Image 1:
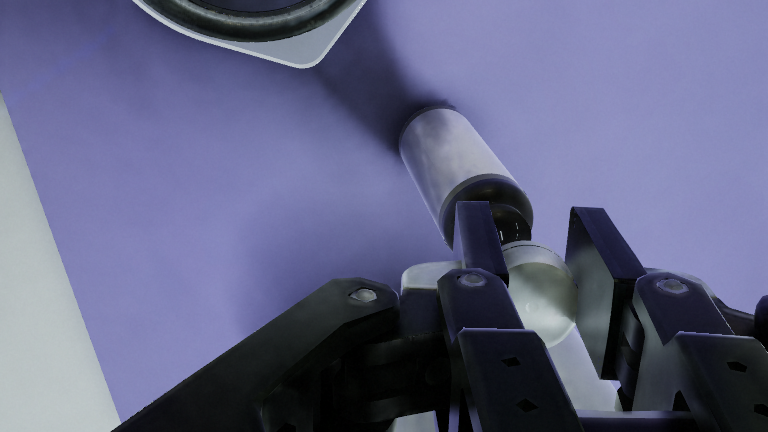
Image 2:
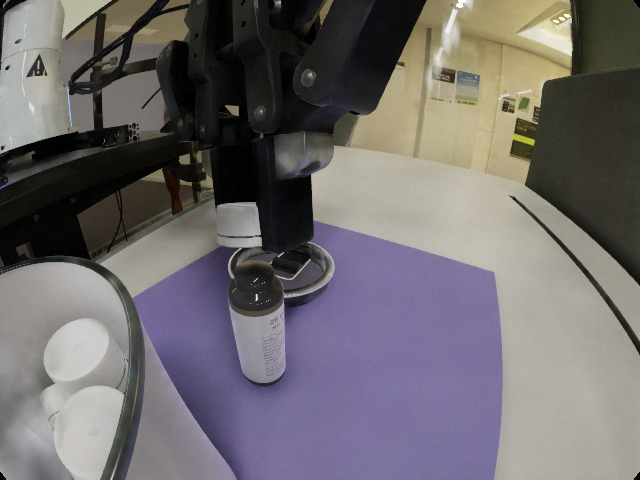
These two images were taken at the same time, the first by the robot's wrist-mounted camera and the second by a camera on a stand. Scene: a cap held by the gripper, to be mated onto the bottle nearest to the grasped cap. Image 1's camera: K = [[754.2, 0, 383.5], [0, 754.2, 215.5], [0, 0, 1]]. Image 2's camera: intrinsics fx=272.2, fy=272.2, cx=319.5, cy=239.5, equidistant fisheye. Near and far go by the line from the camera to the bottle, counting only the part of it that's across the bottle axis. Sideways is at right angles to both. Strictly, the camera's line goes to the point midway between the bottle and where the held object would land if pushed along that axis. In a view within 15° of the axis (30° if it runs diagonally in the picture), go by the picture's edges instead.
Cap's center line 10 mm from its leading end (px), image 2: (245, 213)
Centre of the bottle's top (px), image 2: (253, 270)
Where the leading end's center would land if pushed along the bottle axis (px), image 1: (502, 252)

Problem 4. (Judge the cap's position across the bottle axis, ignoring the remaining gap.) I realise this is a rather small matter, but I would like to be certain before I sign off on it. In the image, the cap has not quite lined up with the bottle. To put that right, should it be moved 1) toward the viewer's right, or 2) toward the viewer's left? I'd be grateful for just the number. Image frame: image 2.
1

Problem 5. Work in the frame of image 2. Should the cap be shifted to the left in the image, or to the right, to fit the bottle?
It should be shifted to the right.
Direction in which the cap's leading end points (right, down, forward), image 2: [-0.01, 0.98, 0.21]
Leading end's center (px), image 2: (246, 241)

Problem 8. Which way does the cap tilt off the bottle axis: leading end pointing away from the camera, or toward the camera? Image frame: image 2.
Toward

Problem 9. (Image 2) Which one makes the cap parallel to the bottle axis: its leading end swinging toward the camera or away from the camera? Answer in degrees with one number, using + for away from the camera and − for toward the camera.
16
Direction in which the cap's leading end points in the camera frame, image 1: [0.01, -0.29, 0.96]
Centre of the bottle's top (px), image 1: (500, 241)

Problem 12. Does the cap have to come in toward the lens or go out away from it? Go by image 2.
out
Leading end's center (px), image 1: (522, 284)
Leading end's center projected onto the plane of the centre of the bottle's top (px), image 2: (249, 274)
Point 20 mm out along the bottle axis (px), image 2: (251, 224)
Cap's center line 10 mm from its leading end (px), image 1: (529, 301)
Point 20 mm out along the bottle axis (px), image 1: (528, 285)
